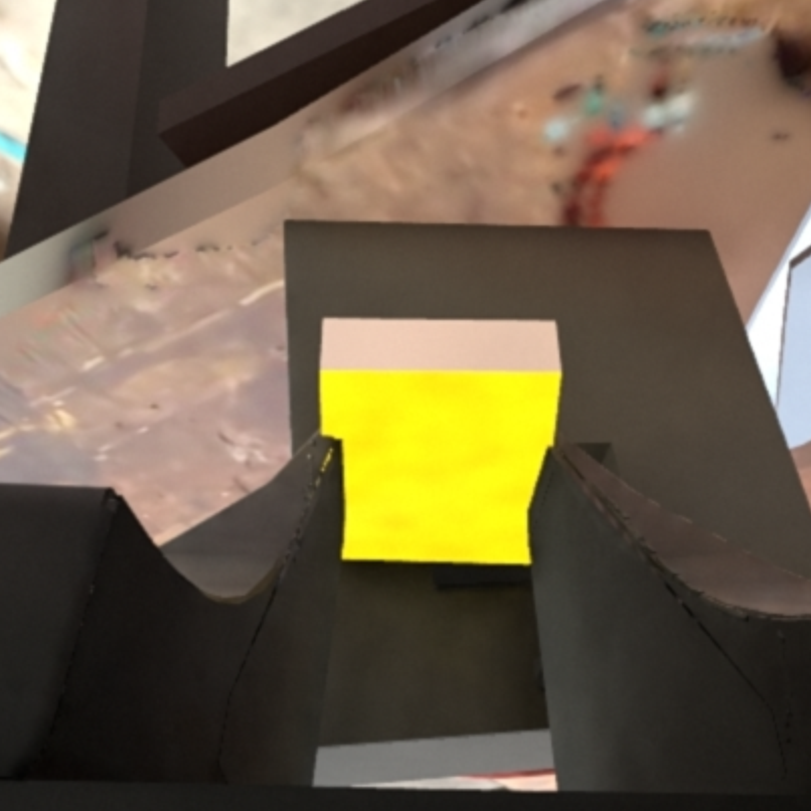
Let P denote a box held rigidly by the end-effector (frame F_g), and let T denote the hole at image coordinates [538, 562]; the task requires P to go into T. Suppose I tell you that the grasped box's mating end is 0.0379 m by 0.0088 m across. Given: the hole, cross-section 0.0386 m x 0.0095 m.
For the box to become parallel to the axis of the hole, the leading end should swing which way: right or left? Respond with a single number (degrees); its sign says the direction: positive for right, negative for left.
-1

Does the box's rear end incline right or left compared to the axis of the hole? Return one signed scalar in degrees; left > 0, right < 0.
1

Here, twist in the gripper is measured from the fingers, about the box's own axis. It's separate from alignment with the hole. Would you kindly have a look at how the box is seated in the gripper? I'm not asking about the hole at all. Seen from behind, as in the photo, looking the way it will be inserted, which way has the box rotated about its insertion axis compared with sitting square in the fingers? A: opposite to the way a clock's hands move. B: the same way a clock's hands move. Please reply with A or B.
A

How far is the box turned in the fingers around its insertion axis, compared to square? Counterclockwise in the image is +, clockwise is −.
2°

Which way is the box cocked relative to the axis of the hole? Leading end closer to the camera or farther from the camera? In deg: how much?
0°

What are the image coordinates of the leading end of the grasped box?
[432, 539]

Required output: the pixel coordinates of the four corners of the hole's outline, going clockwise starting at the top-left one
[428, 543], [634, 535], [646, 580], [434, 591]

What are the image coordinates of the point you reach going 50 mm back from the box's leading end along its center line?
[469, 356]

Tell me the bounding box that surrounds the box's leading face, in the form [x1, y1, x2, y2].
[324, 514, 538, 564]

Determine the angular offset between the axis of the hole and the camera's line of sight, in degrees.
31°

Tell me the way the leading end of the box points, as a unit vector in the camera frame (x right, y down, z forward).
[-0.13, 0.53, 0.84]

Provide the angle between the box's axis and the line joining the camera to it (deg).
30°

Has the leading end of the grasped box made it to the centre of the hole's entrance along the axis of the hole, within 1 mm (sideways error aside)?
yes

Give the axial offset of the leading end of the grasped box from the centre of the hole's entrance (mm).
0.6 mm

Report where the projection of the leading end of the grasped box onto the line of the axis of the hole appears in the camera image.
[538, 560]

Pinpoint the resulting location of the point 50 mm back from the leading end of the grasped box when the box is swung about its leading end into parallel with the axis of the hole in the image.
[476, 355]

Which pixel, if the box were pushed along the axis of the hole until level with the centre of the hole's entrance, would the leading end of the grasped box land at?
[432, 540]

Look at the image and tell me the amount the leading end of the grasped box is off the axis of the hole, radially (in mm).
19.3 mm
